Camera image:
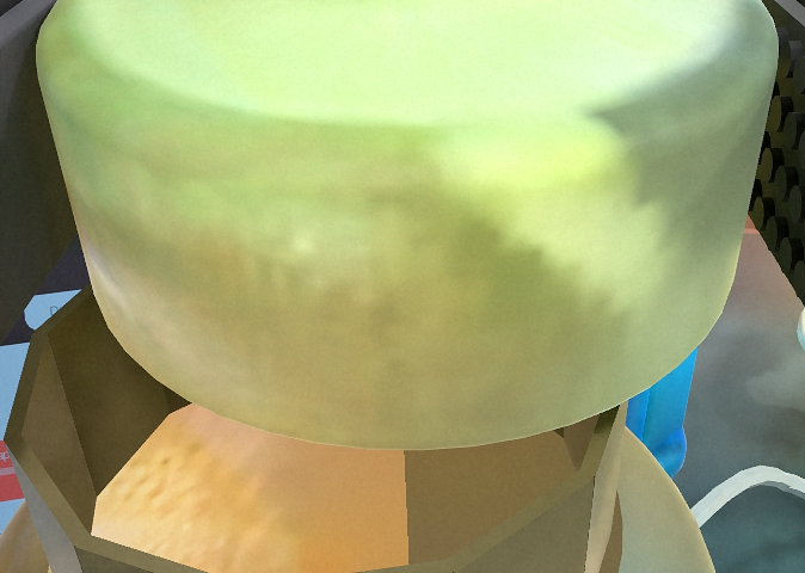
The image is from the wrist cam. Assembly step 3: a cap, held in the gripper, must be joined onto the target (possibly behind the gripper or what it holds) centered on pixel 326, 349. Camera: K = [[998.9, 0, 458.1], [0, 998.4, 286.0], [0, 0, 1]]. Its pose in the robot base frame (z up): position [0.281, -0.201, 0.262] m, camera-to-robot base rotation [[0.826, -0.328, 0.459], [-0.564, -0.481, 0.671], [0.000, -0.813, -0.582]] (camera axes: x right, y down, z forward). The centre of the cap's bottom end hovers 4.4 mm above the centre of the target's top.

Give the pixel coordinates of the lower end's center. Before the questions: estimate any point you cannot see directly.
(416, 233)
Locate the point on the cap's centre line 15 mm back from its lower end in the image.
(414, 102)
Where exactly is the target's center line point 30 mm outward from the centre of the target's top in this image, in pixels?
(296, 52)
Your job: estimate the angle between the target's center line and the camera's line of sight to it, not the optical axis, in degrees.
51.2
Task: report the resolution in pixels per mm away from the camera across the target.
6.6
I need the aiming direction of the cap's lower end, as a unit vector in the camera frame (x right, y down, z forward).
[-0.01, 0.81, 0.59]
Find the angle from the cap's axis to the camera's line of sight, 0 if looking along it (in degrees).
57.2
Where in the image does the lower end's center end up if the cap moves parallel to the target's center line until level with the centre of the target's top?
(417, 268)
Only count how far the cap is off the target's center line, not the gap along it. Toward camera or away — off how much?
12.8 mm away from the camera.
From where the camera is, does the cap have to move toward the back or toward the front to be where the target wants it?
front
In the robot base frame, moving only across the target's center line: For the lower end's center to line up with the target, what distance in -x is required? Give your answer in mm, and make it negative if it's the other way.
14.6
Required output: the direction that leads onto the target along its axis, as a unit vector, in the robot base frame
[0.00, 0.00, -1.00]
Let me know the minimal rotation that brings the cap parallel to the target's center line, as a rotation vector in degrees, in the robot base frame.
[0, 0, 0]
